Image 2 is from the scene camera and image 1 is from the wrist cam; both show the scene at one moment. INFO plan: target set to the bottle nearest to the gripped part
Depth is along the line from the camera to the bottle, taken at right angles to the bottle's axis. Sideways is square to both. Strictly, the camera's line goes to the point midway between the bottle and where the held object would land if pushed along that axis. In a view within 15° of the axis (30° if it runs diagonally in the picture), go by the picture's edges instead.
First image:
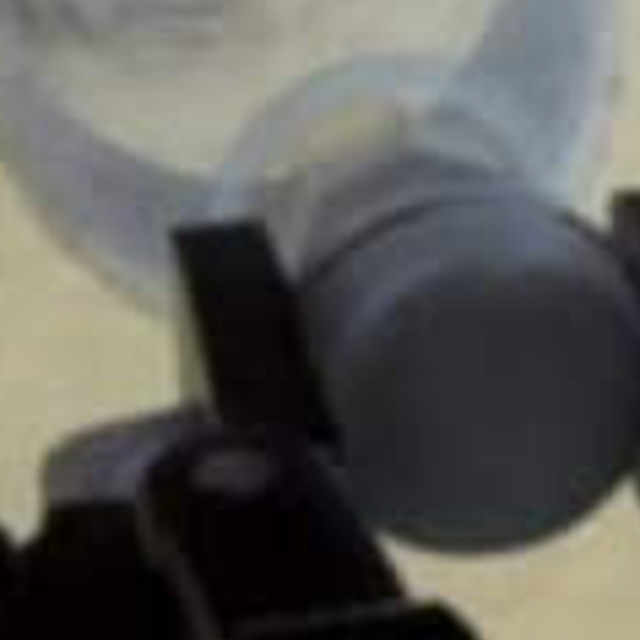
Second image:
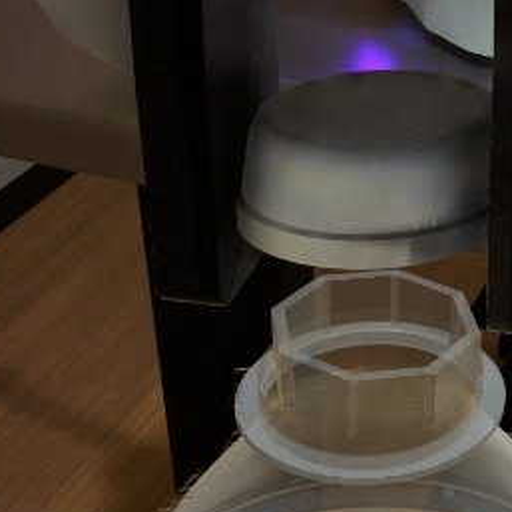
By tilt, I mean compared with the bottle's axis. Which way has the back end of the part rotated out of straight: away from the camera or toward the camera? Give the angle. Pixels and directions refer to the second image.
Away from the camera, 4°

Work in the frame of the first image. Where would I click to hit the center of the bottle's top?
(415, 266)

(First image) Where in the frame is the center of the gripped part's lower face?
(455, 351)

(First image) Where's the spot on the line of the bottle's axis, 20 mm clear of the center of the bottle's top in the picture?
(470, 387)

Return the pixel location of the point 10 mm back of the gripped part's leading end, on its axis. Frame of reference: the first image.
(481, 409)

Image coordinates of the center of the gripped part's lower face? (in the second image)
(376, 214)

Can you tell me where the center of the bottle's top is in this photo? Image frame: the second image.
(374, 320)

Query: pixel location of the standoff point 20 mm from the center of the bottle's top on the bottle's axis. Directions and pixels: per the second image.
(374, 156)

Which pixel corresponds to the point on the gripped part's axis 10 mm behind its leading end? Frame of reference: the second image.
(375, 123)

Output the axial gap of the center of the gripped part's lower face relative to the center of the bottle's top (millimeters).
14

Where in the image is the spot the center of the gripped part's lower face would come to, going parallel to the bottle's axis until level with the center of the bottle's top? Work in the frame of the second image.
(376, 322)

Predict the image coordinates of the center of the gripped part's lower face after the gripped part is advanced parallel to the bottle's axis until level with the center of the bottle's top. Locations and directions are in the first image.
(418, 272)

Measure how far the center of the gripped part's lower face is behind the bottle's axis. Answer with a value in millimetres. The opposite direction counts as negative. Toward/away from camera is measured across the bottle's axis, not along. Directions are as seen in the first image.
1
